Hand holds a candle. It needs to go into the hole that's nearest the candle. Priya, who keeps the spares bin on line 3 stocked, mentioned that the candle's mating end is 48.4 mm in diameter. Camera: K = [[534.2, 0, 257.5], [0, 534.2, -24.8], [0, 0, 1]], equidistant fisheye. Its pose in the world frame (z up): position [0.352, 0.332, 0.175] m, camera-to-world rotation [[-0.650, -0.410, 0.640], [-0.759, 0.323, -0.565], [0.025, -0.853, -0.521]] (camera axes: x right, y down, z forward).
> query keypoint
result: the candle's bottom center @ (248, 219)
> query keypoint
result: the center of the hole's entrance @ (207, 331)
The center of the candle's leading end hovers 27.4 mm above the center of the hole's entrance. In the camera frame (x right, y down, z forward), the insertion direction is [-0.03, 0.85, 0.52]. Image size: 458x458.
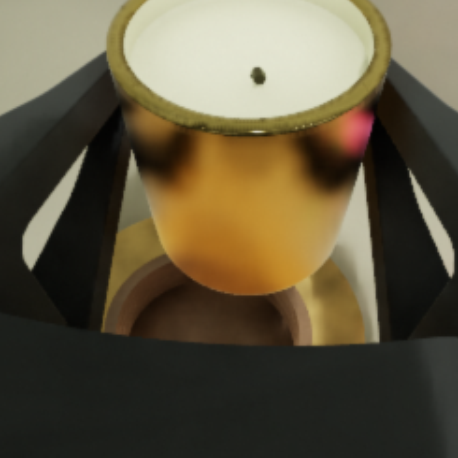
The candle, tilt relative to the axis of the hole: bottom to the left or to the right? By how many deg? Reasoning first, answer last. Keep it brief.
Bottom at (248, 219)
50 mm back along its center line: (248, 77)
If it were straight, that would be at (252, 80)
The difference has a component of 3.1 px to the left
At about 5.12 px/mm, that's 3.1 / 5.12 = 0.6 mm
Its back end leans asin(0.6 / 50) = 1° that way, so its bottom points to the right
Final answer: 1 deg right

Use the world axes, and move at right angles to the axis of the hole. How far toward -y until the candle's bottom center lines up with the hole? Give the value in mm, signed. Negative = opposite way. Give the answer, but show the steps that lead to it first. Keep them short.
Move to the right ≈ -12.4 mm, along [-0.59, -0.80, 0.00]
Move further from the camera ≈ -21.0 mm, along [0.80, -0.59, 0.00]
y: -12.4 × -0.8 + -21.0 × -0.59 = 22.3 mm
Final answer: -22.3

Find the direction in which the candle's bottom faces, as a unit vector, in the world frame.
[-0.02, 0.00, -1.00]

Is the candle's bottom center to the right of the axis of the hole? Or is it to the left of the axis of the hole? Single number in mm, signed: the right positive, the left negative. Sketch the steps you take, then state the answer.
Bottom at (248, 219), hole at (207, 331)
Gap along the axis ≈ 27.4 mm
Pushed straight in, it lands at (247, 266)
Its miss has a component of 43.5 px to the right
Scale that way ≈ 3.5 px/mm
Offset = 43.5 / 3.5 = 12.4 mm
Final answer: 12.4

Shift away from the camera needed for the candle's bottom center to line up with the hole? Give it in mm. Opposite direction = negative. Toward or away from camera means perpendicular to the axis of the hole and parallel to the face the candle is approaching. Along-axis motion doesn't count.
-21.0

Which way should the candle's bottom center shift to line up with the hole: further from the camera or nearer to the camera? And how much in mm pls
21.0 mm nearer

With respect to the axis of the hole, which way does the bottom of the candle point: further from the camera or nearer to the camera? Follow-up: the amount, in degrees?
1 deg nearer

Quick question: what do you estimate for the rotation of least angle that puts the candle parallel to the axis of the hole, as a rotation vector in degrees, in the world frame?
[0, -1, 0]
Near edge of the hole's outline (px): (209, 415)
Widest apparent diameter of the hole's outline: 183 px
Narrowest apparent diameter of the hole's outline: 159 px
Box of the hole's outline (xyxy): [116, 255, 299, 415]
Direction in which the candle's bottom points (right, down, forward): [-0.01, 0.86, 0.51]
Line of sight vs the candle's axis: 33 deg
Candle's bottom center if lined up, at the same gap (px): (201, 292)
